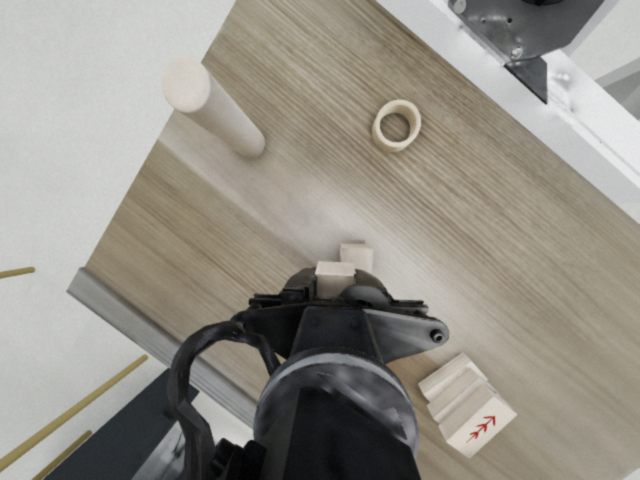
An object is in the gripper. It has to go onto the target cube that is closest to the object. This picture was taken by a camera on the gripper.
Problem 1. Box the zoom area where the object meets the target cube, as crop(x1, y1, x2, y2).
crop(270, 200, 410, 340)
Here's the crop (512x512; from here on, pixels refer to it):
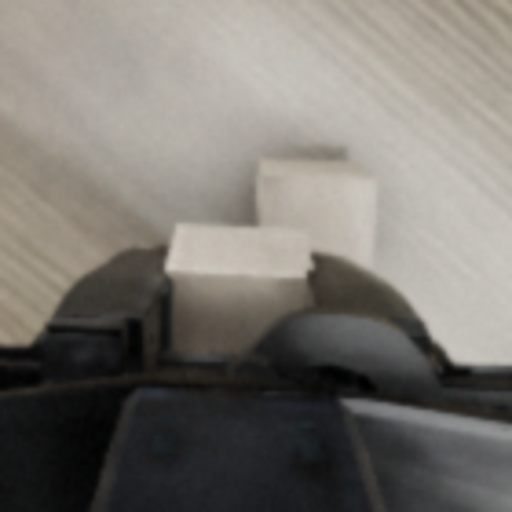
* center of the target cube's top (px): (317, 232)
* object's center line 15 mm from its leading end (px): (237, 314)
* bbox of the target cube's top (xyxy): [257, 174, 378, 290]
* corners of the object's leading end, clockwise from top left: (176, 223), (303, 228), (297, 346), (174, 339)
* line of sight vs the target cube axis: 15°
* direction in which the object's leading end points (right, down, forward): [0.08, -0.20, 0.98]
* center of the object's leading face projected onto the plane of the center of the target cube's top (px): (236, 263)
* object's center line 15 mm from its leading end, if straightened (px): (238, 308)
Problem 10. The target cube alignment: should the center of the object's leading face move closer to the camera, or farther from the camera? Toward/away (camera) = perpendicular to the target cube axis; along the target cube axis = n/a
closer
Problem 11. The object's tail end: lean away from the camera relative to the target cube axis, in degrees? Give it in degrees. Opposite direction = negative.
4
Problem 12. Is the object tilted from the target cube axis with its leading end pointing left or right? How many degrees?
2° right
